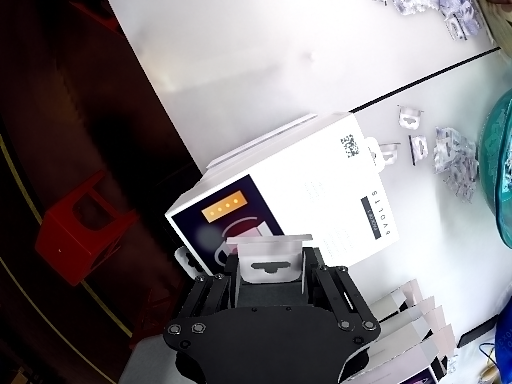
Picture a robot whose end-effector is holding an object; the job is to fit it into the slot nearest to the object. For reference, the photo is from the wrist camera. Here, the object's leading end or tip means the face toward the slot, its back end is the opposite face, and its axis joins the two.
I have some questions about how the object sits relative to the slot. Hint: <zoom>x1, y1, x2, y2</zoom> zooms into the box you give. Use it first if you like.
<zoom>230, 210, 330, 310</zoom>
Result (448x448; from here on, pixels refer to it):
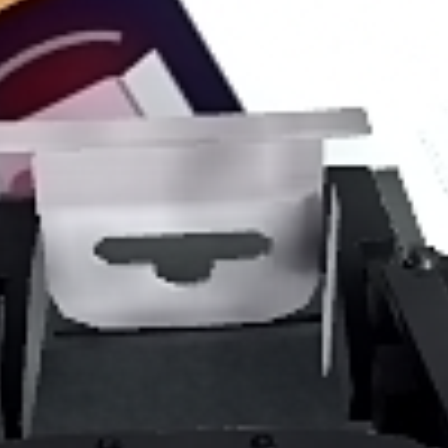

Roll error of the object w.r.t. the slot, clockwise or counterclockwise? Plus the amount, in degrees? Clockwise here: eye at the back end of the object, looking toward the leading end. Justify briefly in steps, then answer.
Across its leading end, its midline runs from (80, 326) to (290, 317)
Matched to the slot, that would run from (80, 327) to (290, 317)
So it's rolled about 1° clockwise
So: Clockwise, 1°

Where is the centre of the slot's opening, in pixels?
(190, 327)

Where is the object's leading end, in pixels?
(185, 323)

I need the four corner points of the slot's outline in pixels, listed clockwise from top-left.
(54, 330), (325, 313), (327, 321), (53, 338)

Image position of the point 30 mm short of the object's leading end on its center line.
(178, 148)

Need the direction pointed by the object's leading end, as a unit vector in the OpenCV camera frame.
[0.06, 0.95, 0.29]

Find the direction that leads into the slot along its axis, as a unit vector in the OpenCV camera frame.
[0.07, 0.94, 0.32]

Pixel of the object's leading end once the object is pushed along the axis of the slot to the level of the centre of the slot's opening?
(185, 326)

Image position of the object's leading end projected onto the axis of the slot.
(190, 324)

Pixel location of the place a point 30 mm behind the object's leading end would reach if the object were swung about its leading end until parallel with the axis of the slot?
(175, 151)
